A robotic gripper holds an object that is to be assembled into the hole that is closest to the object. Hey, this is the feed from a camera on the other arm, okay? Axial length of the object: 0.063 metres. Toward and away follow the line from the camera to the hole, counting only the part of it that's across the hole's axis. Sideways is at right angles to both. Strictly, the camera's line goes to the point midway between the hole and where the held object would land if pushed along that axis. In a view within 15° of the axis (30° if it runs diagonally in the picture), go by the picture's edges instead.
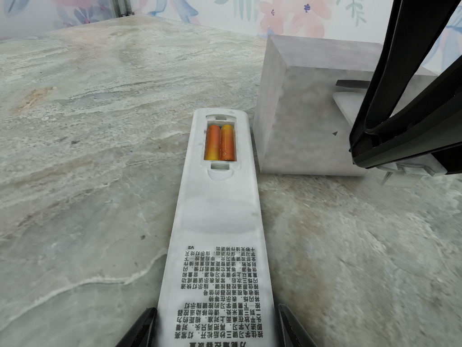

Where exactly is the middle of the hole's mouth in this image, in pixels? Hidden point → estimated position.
(359, 84)
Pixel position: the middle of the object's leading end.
(353, 94)
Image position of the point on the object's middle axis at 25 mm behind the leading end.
(371, 118)
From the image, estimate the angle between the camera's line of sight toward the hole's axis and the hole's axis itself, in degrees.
38
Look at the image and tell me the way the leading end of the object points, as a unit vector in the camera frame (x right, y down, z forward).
[0.06, -0.70, 0.71]
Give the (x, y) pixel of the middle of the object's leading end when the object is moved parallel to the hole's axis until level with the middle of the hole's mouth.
(351, 92)
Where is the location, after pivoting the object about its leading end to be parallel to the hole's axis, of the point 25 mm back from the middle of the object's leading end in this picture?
(376, 118)
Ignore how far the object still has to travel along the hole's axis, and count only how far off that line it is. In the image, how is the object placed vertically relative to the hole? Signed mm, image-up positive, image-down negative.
-5.3 mm
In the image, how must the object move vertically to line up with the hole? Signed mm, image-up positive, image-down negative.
+5.3 mm
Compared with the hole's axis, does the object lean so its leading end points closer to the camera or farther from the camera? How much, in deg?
5° farther
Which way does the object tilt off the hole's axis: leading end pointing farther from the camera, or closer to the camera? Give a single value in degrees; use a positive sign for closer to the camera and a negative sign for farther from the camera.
-5
